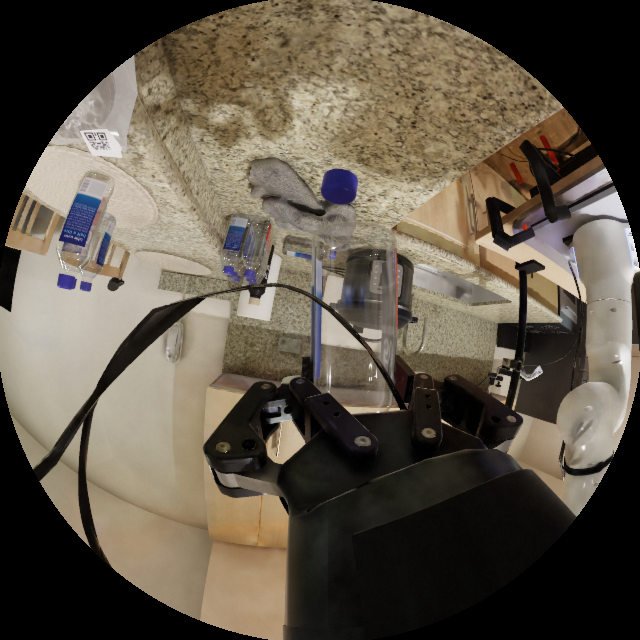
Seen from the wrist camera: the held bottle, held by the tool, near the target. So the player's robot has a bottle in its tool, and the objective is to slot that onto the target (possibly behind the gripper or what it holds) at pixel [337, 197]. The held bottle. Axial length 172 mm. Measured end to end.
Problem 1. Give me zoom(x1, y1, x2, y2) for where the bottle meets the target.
zoom(250, 140, 450, 340)
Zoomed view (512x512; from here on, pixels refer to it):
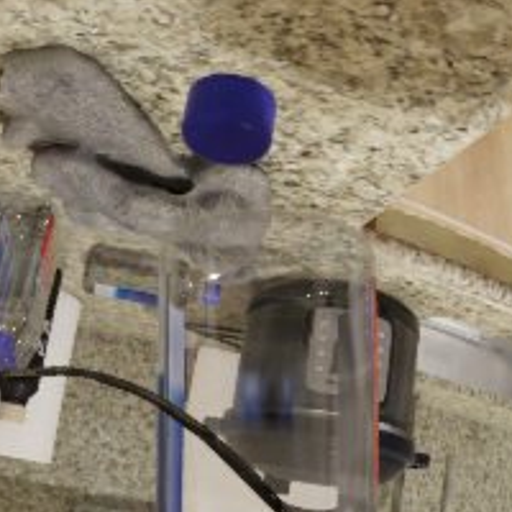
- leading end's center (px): (264, 238)
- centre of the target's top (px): (224, 146)
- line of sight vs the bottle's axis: 69°
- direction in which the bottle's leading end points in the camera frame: [0.01, -1.00, -0.02]
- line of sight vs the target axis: 55°
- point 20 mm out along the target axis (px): (216, 195)
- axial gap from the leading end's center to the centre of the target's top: 34.0 mm
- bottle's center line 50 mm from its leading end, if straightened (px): (241, 397)
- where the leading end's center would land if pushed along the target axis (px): (276, 149)
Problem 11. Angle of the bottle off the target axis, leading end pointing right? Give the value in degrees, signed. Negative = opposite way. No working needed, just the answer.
-9
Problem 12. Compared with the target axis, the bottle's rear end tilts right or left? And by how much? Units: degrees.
right, 9°
